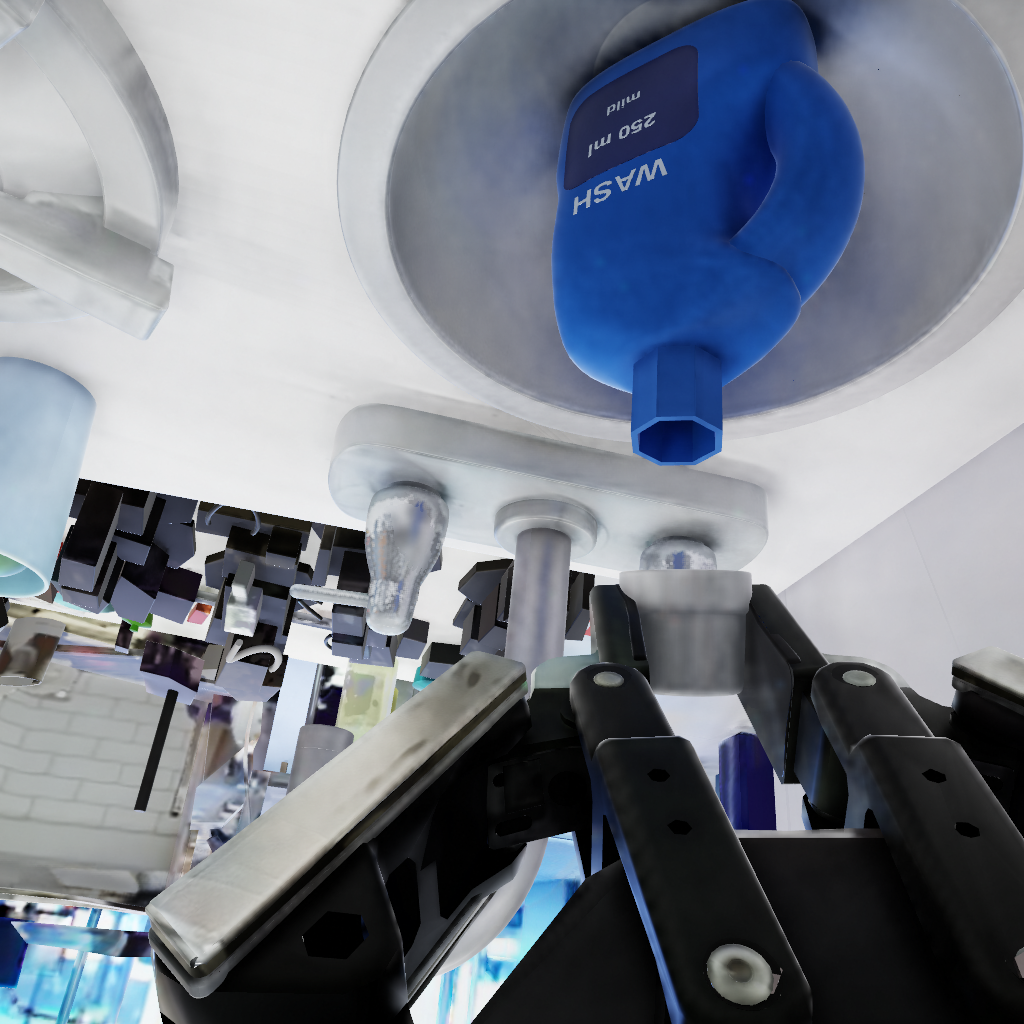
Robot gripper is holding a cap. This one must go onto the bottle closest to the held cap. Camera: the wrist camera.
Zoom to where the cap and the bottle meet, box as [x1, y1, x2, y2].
[490, 290, 920, 720]
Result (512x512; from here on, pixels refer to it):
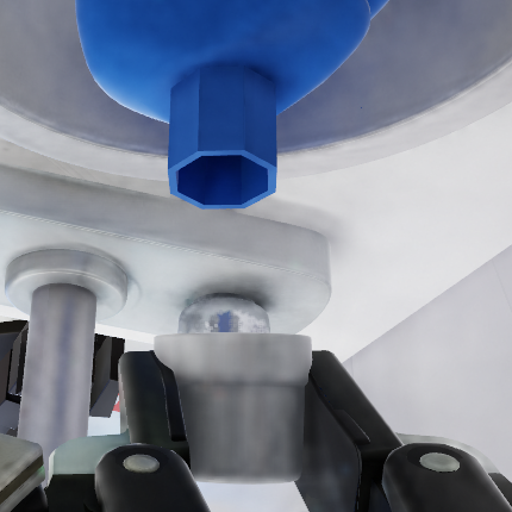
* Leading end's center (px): (231, 336)
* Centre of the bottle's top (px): (222, 181)
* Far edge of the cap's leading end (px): (230, 339)
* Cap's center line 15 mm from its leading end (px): (232, 428)
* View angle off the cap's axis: 87°
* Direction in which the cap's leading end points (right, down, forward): [0.01, -0.99, 0.12]
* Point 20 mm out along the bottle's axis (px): (222, 280)
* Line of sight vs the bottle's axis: 56°
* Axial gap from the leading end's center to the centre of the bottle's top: 29.8 mm
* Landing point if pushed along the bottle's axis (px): (230, 184)
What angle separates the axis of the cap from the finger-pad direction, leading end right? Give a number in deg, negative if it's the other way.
+1
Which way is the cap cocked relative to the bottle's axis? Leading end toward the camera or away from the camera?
Toward
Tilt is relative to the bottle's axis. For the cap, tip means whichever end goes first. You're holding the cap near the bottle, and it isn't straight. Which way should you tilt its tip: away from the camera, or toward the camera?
away
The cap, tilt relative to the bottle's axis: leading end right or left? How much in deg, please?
1° left
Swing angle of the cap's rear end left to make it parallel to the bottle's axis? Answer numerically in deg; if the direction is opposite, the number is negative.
+1
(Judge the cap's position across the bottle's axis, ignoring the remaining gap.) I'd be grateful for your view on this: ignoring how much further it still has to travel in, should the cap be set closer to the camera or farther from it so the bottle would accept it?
closer
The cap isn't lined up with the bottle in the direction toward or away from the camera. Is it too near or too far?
Too far
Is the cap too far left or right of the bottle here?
right
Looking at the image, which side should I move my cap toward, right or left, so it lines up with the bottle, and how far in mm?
Left, 1.5 mm
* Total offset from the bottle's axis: 1.8 mm
